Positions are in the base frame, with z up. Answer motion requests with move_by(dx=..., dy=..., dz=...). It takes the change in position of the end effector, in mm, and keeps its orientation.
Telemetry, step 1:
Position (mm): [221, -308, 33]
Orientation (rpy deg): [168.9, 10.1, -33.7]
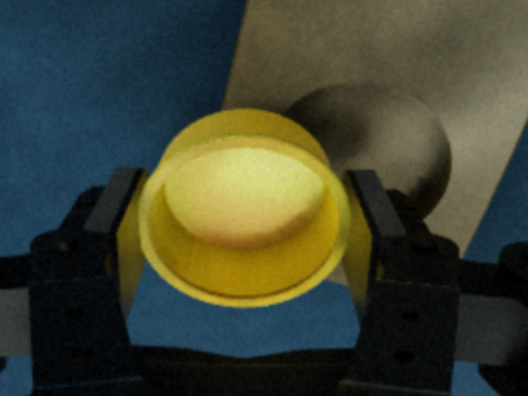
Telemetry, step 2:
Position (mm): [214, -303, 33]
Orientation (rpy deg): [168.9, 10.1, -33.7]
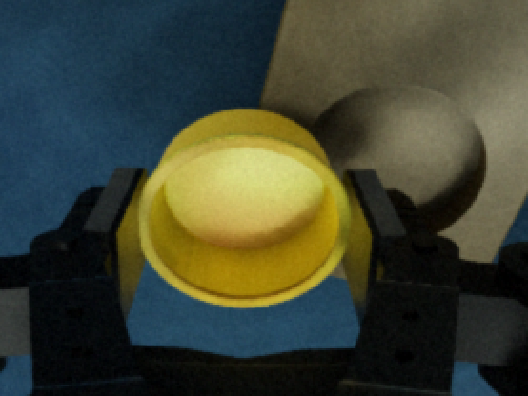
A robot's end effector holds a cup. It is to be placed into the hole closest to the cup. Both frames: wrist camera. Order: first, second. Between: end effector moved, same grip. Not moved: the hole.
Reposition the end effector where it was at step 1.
move_by(dx=7, dy=-5, dz=0)
